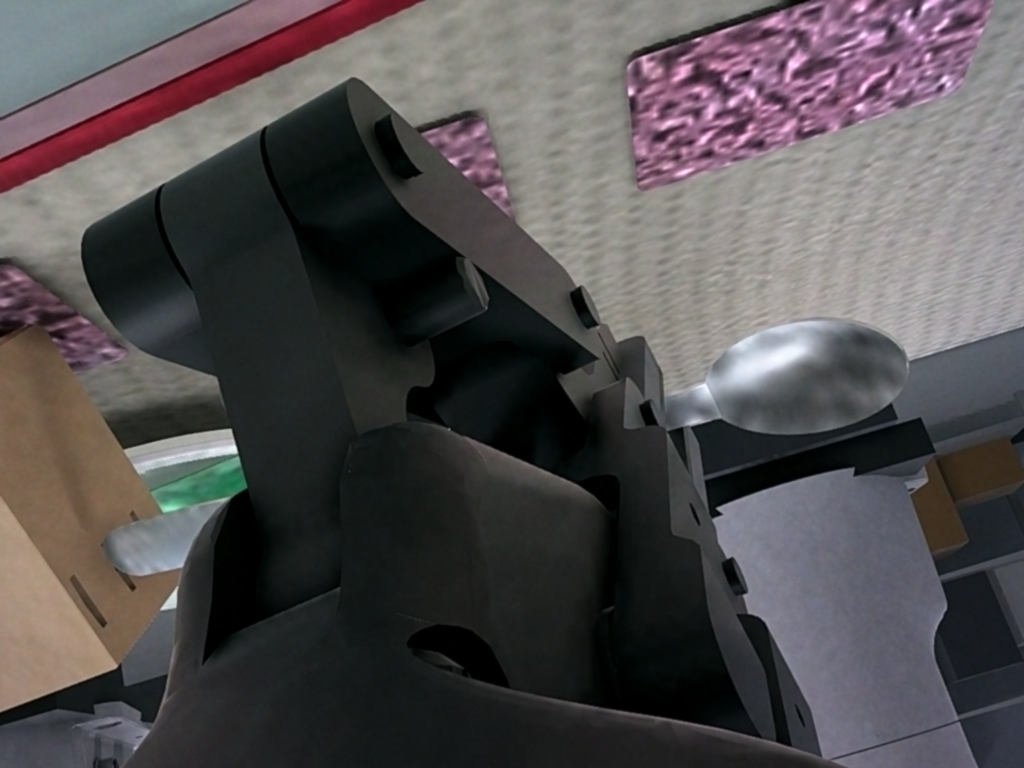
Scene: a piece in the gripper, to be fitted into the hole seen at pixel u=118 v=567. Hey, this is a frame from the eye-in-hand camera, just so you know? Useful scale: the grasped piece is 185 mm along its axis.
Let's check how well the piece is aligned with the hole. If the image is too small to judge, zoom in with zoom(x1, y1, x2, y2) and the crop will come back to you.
zoom(0, 340, 330, 670)
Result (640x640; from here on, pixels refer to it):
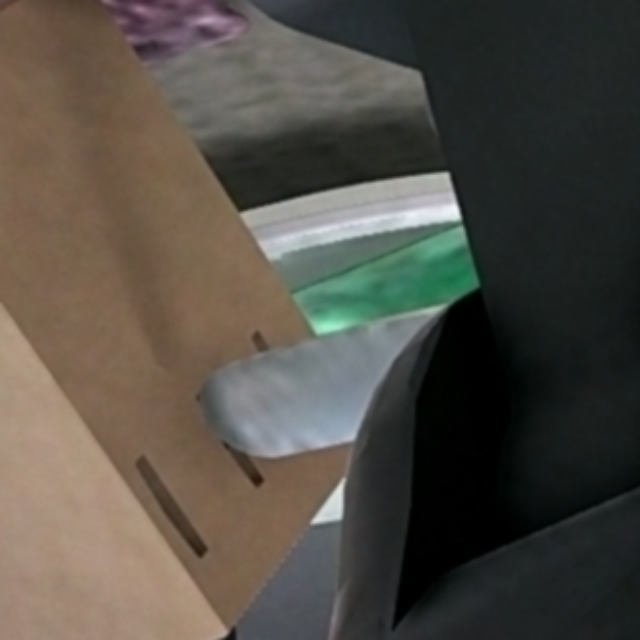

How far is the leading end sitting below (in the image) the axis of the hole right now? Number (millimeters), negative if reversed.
-2.9

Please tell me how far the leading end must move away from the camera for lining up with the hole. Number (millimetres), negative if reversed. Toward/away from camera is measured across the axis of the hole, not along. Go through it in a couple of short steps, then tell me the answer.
Leading end at (210, 422), hole at (229, 440)
Gap along the axis ≈ 5.7 mm
Pushed straight in, it lands at (172, 438)
Its miss has a component of 52.1 px closer to the camera
Scale that way ≈ 5.43 px/mm
Offset = 52.1 / 5.43 = 9.6 mm
Answer: 9.6

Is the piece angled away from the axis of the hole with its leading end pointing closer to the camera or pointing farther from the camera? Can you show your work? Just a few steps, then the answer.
If it were straight, the piece would be seen about 53° from end-on
It's seen about 35° from end-on
Its back end leans 53 - 35 = 18° closer to the camera, so its leading end points farther from the camera
Answer: farther

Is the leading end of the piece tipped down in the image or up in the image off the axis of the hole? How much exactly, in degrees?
5 deg up

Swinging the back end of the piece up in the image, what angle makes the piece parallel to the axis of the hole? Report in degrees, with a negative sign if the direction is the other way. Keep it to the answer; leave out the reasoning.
5
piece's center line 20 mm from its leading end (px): (315, 395)
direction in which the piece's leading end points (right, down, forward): [-0.79, 0.24, 0.56]
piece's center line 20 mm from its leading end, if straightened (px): (347, 366)
